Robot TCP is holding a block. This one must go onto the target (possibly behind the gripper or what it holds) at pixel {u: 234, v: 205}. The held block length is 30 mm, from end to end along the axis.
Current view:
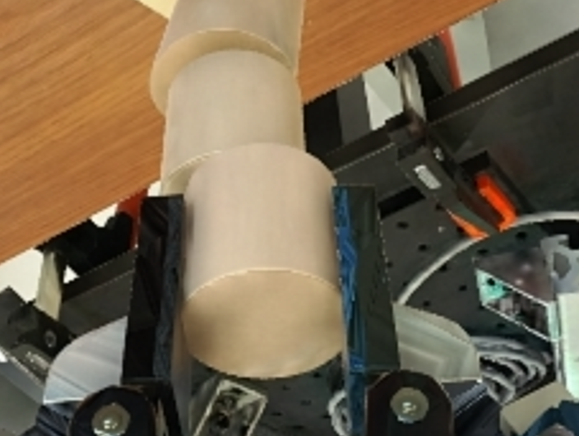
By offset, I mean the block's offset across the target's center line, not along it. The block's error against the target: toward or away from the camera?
Toward

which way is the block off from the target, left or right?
right

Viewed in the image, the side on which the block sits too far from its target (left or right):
Right

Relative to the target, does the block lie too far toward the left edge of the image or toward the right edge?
It lies too far toward the right edge.

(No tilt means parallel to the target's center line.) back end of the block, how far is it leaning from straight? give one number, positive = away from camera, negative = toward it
-3°

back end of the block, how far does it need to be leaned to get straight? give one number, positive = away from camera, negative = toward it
+3°
